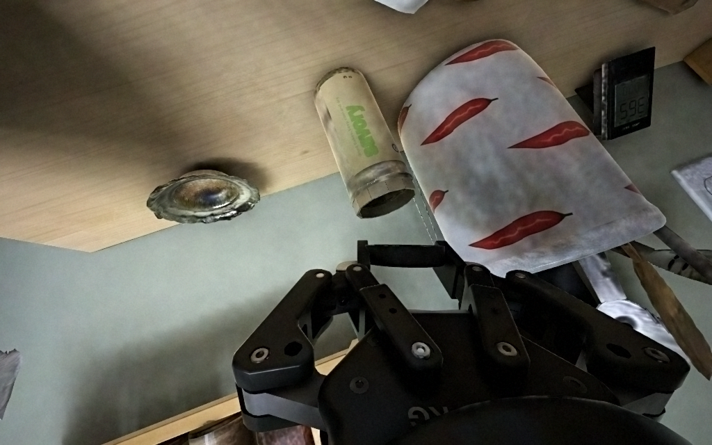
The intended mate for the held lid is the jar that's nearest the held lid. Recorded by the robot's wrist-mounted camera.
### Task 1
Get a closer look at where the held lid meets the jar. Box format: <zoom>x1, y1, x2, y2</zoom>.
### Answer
<zoom>340, 150, 470, 280</zoom>
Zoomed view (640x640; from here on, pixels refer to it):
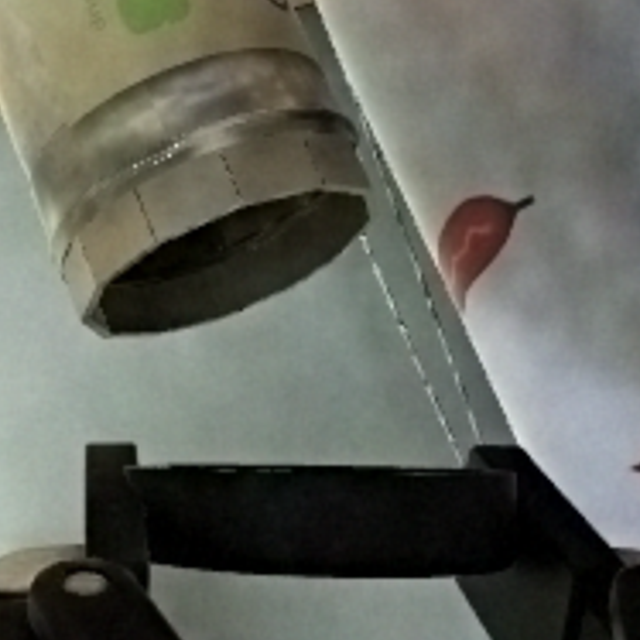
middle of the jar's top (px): (230, 268)
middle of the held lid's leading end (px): (313, 467)
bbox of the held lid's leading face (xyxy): [123, 463, 514, 473]
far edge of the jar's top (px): (247, 309)
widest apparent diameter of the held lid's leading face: 391 px
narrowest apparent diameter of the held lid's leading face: 6 px
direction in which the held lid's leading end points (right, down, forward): [0.01, -1.00, 0.07]
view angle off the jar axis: 72°
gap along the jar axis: 29.9 mm
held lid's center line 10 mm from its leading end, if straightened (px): (343, 539)
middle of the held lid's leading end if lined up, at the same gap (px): (313, 467)
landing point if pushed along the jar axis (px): (230, 269)
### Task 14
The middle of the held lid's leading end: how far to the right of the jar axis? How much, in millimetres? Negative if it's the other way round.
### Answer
-0.1
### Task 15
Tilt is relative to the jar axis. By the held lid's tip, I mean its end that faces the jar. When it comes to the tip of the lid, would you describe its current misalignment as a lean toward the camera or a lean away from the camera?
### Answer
Toward
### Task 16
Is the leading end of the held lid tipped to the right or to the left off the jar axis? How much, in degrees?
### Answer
right, 23°
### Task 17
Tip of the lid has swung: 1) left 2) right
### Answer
2
